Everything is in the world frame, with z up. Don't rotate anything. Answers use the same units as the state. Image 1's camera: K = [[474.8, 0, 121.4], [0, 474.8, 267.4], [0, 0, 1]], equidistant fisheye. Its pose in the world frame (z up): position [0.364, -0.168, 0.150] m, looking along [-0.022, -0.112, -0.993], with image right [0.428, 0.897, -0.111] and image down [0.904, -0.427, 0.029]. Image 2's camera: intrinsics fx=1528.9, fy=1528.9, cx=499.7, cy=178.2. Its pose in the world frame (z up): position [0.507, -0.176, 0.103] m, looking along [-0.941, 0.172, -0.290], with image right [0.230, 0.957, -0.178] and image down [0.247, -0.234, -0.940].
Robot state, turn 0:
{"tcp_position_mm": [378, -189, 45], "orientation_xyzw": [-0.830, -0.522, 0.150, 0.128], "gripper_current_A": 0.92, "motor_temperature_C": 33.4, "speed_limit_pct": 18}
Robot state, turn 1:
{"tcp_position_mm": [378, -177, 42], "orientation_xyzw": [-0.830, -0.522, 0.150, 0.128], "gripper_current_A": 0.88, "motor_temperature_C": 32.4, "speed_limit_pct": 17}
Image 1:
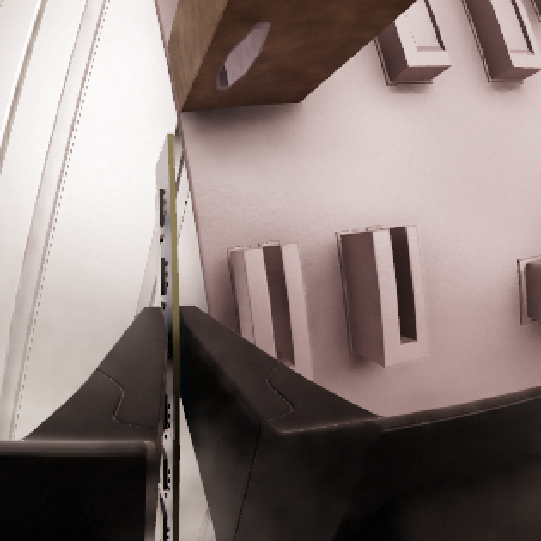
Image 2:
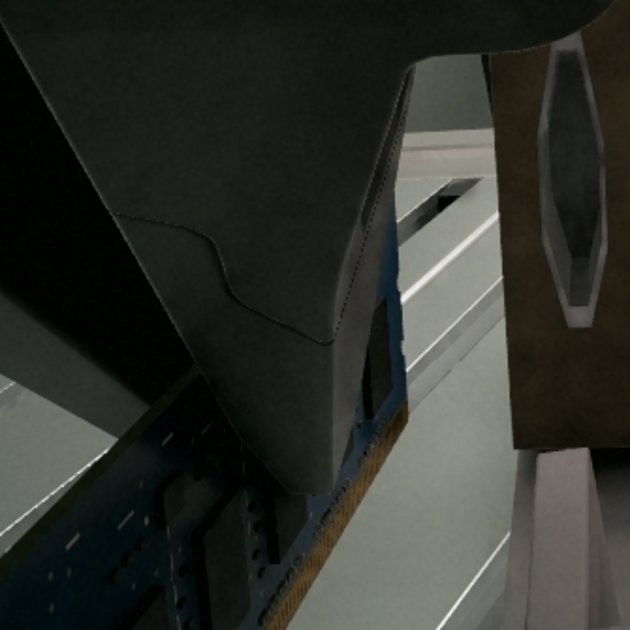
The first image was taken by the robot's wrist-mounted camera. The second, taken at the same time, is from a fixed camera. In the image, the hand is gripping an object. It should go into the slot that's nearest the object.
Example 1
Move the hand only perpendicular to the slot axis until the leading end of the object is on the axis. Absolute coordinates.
[384, -157, 47]
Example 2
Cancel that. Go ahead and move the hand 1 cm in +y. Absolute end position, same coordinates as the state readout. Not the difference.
[378, -167, 42]
